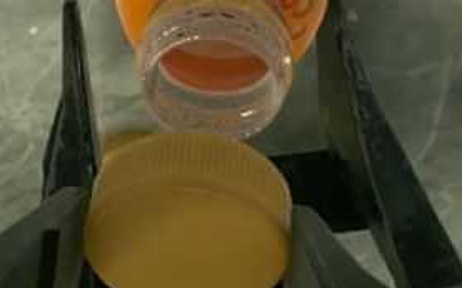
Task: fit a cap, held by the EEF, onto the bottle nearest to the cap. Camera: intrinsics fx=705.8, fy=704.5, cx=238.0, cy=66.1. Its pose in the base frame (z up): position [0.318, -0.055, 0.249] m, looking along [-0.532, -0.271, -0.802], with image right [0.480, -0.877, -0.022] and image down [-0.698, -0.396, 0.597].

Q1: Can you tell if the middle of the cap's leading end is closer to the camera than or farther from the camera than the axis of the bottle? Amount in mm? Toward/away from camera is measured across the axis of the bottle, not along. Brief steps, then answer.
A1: Leading end at [192, 204], bottle at [212, 93]
Gap along the axis ≈ 34.5 mm
Pushed straight on, it lands at [202, 97]
Its miss has a component of 5.7 px farther from the camera
Scale that way ≈ 3.19 px/mm
Offset = 5.7 / 3.19 = 1.8 mm
So: farther, 1.8 mm
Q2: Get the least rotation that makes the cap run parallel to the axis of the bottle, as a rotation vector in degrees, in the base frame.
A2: [1, 0, 0]
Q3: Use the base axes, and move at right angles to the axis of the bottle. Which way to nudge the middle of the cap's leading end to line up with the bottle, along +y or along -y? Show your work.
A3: Move right ≈ 2.3 mm, along [0.39, -0.92, 0.00]
Move farther from the camera ≈ -1.8 mm, along [-0.92, -0.39, 0.00]
y: 2.3 × -0.92 + -1.8 × -0.39 = -1.4 mm
So: -y
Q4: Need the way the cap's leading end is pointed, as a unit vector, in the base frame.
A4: [0.00, -0.02, -1.00]
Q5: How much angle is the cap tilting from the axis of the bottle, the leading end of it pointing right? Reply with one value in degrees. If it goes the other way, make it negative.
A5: +1
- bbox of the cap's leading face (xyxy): [93, 130, 290, 267]
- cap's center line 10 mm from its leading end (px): [187, 243]
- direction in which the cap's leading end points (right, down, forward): [0.04, -0.59, 0.81]
